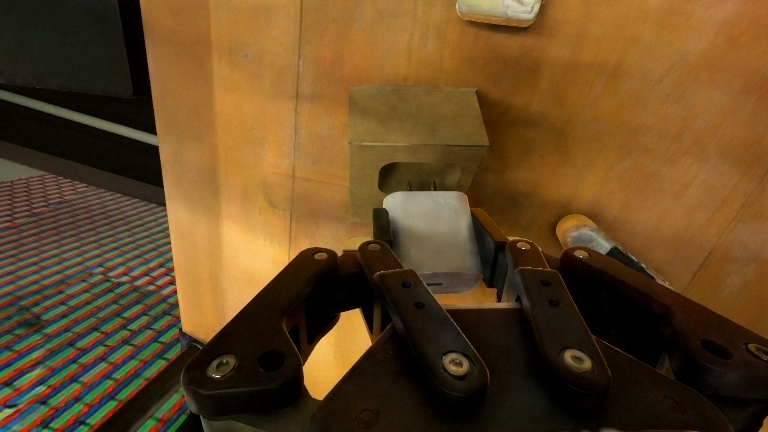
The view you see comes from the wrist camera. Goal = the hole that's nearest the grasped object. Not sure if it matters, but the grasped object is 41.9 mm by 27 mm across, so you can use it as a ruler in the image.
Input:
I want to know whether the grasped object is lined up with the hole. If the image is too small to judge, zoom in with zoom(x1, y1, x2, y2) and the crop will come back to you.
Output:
zoom(340, 90, 560, 310)
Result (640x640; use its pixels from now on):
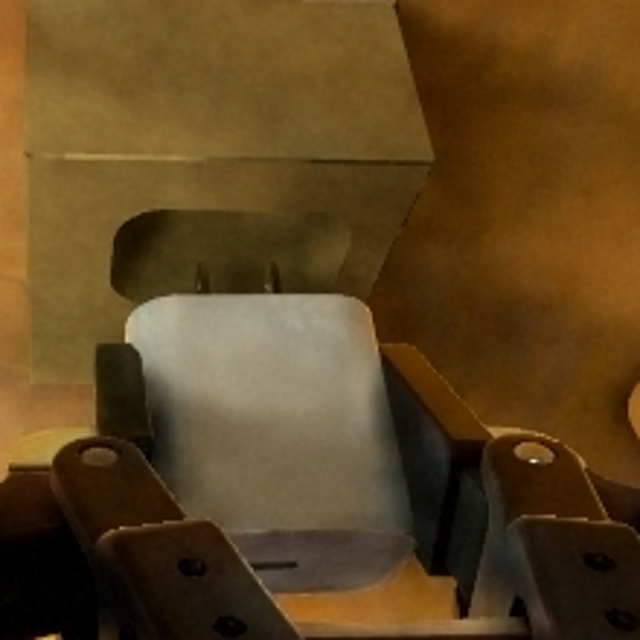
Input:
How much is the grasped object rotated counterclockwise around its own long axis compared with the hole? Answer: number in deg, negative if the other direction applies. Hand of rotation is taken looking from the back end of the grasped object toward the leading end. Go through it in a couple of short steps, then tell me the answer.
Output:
Across its leading end, its midline runs from (197, 267) to (273, 267)
Matched to the hole, that would run from (197, 266) to (273, 268)
So it's rolled about 2° counterclockwise
Final answer: 2
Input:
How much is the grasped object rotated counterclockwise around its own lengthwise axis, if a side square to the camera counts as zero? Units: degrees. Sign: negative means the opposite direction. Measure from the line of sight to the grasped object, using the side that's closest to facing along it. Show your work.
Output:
Across its leading end, its midline runs from (197, 267) to (273, 267)
Square to the camera, that would run from (197, 272) to (274, 262)
So it's rolled about 12° clockwise
Final answer: -12
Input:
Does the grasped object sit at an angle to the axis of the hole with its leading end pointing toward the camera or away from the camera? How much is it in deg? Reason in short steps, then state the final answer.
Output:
If it were straight, the grasped object would be seen about 54° from end-on
It's seen about 52° from end-on
Its back end leans 54 - 52 = 2° toward the camera, so its leading end points away from the camera
Final answer: Away, 2°
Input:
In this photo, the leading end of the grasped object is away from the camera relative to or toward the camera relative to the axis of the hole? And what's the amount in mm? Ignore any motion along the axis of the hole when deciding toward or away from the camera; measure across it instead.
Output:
Toward, 0.4 mm
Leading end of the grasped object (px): (235, 267)
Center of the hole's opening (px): (228, 260)
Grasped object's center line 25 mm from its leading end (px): (249, 382)
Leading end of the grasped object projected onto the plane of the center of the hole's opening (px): (234, 258)
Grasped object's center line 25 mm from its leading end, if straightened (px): (249, 385)
